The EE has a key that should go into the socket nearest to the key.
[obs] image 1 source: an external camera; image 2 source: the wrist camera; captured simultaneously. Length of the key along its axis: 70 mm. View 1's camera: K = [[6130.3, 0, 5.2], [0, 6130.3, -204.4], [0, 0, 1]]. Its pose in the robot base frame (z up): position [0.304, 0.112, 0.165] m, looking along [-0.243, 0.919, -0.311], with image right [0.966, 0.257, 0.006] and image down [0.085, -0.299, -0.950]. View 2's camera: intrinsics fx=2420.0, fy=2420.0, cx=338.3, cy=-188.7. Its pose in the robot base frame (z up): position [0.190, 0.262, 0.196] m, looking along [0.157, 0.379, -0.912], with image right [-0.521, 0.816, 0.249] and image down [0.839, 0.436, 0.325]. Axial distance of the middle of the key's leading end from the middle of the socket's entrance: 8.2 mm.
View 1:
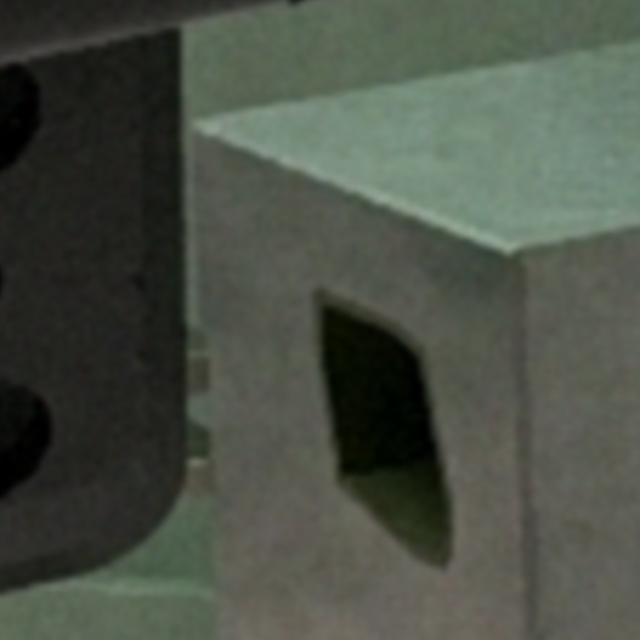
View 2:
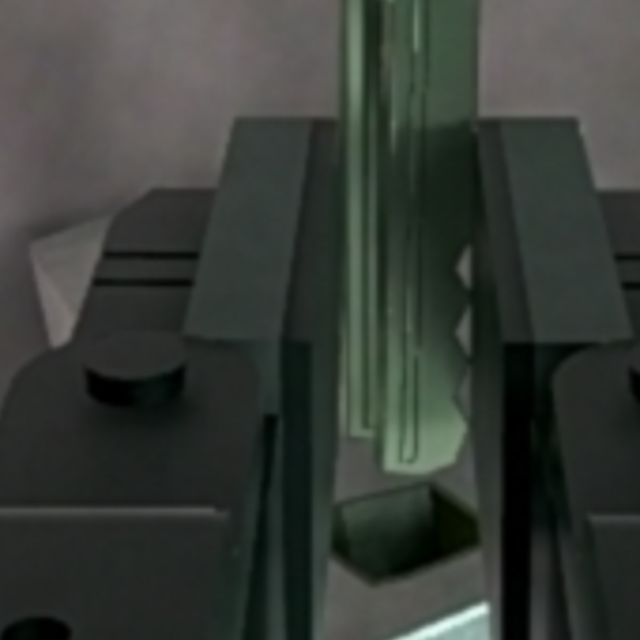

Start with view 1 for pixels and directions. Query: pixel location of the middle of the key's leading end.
(211, 403)

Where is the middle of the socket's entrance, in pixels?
(383, 429)

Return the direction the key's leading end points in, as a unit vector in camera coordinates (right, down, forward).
[0.95, -0.04, 0.31]

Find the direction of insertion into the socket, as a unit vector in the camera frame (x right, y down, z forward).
[0.90, -0.13, 0.42]

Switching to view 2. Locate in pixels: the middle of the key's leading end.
(398, 453)

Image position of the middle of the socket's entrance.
(397, 529)

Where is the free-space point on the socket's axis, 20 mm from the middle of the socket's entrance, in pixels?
(356, 291)

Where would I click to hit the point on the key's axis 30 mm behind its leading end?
(404, 67)

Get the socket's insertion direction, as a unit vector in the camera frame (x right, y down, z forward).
[0.15, 0.92, 0.37]

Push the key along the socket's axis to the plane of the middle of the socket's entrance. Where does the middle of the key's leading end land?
(414, 549)

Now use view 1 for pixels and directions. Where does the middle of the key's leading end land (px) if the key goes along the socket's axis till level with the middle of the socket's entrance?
(378, 370)

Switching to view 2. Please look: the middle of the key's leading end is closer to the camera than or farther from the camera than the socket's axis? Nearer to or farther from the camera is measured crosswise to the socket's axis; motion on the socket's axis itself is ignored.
closer

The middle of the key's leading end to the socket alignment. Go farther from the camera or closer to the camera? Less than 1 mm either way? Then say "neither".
farther

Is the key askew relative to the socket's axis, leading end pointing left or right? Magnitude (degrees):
left, 9°

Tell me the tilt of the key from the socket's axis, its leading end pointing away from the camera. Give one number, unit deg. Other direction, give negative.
1

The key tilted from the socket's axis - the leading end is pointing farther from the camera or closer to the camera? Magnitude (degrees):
farther, 1°

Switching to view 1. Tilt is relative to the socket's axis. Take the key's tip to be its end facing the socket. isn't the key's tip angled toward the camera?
yes
